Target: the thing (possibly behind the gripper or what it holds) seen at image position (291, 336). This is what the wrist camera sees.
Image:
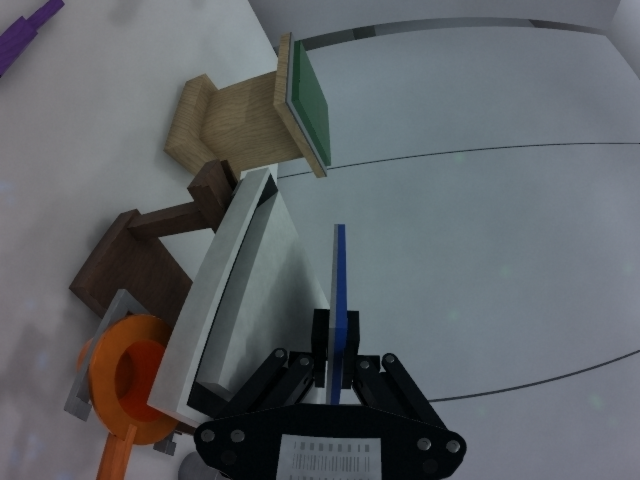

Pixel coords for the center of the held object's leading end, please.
(329, 334)
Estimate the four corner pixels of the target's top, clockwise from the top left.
(269, 165), (330, 307), (313, 464), (176, 413)
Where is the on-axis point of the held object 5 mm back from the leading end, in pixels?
(337, 334)
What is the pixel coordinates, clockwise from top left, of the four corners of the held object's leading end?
(334, 223), (329, 337), (323, 440), (328, 327)
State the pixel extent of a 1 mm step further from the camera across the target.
0.6
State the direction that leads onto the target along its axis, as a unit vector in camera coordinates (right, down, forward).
[-0.96, 0.12, 0.26]
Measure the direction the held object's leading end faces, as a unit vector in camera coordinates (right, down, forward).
[-1.00, -0.04, 0.05]
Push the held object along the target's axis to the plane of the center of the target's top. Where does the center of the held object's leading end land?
(298, 335)
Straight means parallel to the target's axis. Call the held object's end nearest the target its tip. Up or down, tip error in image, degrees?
Up 5°
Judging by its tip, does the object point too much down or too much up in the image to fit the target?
up
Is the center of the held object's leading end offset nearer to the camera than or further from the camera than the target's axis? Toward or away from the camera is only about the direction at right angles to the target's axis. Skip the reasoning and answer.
Further
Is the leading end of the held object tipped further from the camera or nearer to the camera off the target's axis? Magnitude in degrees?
Nearer, 14°
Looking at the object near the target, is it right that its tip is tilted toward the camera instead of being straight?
Yes
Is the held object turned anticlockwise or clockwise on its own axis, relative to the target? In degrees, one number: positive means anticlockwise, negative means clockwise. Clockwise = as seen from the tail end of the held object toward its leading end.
-16
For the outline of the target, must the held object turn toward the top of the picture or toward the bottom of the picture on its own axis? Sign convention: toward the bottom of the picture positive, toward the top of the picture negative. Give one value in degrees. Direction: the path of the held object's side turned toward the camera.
+16
